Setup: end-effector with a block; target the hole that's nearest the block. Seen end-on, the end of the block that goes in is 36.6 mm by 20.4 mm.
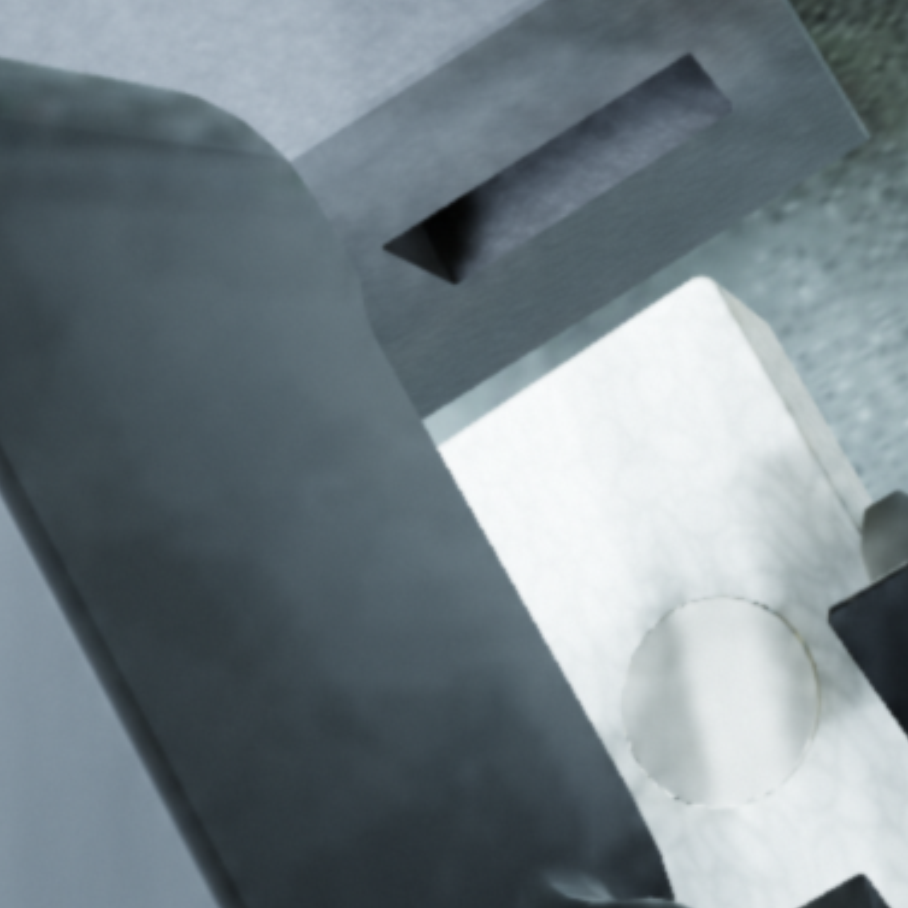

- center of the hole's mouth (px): [566, 174]
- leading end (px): [583, 390]
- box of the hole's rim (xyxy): [379, 52, 735, 285]
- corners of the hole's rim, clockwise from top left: [379, 247], [689, 52], [735, 108], [455, 285]
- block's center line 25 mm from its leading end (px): [701, 608]
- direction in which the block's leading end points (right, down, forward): [-0.50, -0.78, 0.37]
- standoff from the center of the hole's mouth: 23.7 mm
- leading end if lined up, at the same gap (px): [671, 359]
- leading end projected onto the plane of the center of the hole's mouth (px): [477, 197]
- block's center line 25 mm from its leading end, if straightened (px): [704, 610]

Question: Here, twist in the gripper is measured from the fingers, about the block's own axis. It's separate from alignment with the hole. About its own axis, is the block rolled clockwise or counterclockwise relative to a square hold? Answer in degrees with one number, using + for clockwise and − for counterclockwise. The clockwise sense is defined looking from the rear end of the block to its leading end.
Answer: 2

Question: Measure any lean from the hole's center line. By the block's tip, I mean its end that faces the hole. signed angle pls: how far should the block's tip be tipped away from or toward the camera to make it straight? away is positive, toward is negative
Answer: -4°

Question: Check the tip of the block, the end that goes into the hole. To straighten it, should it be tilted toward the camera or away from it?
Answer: Toward the camera

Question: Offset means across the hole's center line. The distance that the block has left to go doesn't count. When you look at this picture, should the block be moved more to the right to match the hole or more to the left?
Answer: right

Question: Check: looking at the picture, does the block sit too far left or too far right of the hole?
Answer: Too far left

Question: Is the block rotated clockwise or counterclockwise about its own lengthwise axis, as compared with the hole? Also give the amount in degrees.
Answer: 1° counterclockwise

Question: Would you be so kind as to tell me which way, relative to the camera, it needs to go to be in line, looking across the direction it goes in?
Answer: Away from the camera

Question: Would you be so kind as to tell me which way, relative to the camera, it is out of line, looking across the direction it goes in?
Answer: Toward the camera
